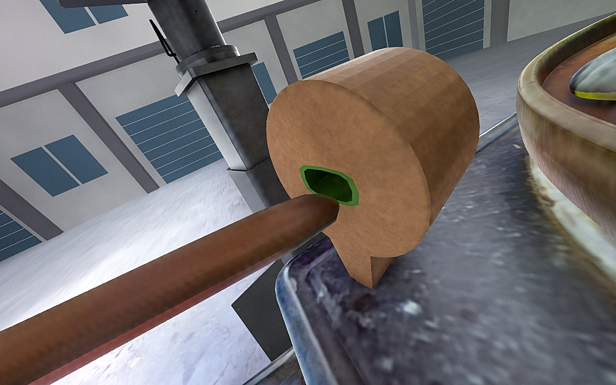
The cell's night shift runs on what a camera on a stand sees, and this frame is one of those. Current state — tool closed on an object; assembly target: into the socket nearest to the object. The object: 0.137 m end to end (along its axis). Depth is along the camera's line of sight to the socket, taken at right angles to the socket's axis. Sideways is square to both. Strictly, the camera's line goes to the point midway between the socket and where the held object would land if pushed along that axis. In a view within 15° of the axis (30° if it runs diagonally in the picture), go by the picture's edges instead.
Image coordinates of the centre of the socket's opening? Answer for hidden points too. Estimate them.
(326, 184)

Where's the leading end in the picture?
(329, 200)

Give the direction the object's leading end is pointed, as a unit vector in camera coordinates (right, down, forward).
[0.76, -0.33, 0.57]

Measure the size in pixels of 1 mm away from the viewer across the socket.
1.4

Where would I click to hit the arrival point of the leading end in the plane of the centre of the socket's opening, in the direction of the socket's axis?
(345, 186)

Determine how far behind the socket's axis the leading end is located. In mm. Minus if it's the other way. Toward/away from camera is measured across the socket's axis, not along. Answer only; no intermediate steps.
-9.3

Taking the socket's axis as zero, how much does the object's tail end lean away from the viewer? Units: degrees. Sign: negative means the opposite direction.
-8

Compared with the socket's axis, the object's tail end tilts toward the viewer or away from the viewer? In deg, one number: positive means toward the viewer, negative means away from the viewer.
+8

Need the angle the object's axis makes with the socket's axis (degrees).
14°
